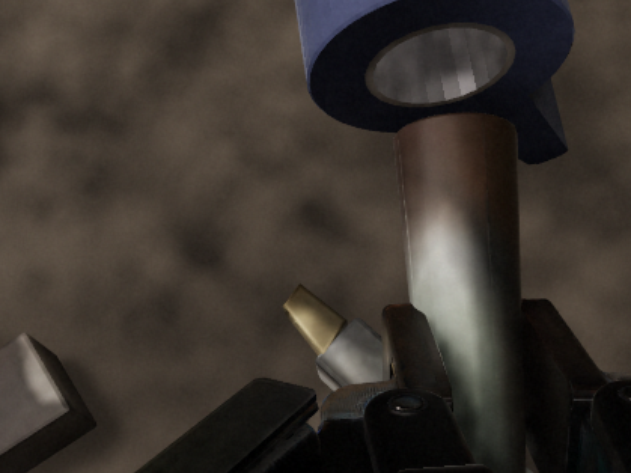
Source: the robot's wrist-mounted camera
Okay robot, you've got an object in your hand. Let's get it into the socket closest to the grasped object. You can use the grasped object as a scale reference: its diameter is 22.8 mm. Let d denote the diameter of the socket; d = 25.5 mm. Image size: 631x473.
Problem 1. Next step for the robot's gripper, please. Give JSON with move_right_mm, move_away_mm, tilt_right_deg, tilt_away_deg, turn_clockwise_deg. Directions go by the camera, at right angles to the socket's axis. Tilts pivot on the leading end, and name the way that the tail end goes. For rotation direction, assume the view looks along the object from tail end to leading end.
{"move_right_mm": -0.1, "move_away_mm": -1.6, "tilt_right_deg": 7, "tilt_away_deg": -5, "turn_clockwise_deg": 0}
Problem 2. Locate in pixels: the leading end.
(454, 135)
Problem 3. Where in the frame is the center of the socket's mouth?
(439, 68)
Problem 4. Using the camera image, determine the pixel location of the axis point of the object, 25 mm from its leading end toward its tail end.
(462, 267)
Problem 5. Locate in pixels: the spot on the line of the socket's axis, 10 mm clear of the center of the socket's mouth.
(449, 114)
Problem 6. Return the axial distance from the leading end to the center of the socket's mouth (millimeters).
13.6
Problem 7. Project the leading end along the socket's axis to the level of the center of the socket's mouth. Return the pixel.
(441, 72)
